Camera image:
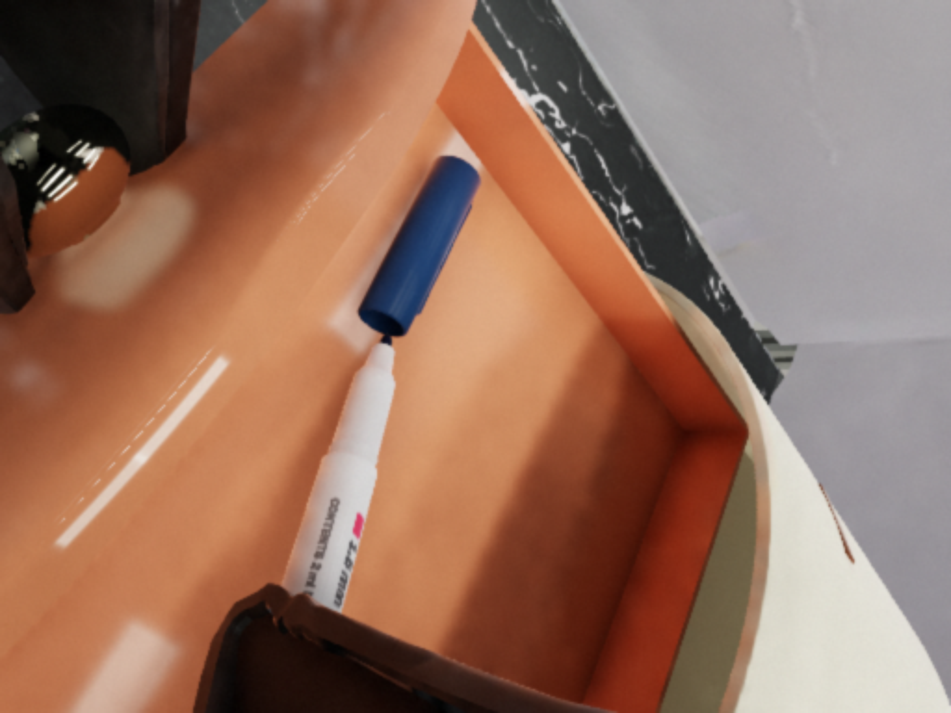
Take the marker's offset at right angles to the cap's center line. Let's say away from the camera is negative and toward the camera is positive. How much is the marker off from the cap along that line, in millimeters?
+2 mm
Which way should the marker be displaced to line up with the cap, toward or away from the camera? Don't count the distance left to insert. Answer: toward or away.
away
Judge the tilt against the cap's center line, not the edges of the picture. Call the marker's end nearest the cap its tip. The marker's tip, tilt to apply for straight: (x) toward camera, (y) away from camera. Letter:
x
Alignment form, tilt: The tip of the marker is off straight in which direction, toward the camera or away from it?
The tip is off straight by 21° away from the camera.
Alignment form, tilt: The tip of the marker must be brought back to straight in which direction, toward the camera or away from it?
The tip must be brought back 21° toward the camera.
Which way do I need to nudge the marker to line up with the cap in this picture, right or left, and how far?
Left, 2 mm
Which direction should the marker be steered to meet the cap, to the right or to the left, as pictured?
It should be steered to the left.
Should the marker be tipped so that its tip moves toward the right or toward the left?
Its tip should move toward the right.
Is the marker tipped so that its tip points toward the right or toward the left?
Its tip points toward the left.
